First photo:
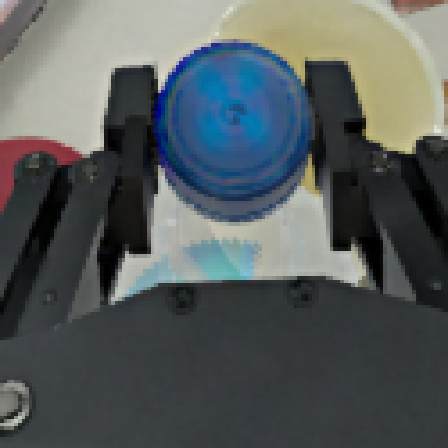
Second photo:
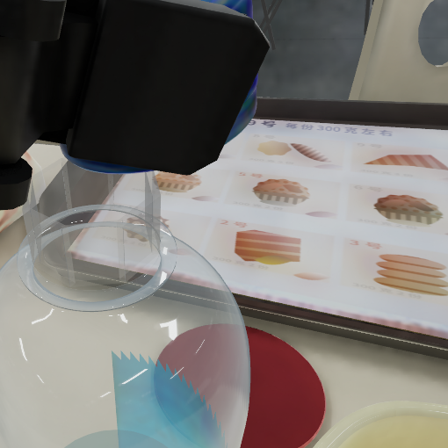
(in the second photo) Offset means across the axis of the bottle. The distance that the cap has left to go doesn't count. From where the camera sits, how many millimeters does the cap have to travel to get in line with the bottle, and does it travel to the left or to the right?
11.4 mm, to the left
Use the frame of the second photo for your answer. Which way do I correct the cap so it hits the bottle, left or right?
left
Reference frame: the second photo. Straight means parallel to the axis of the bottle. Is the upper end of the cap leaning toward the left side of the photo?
Yes
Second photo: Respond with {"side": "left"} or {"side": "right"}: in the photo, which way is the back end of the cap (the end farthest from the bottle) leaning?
{"side": "left"}
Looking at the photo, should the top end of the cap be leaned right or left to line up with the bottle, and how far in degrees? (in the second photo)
Right, 9°
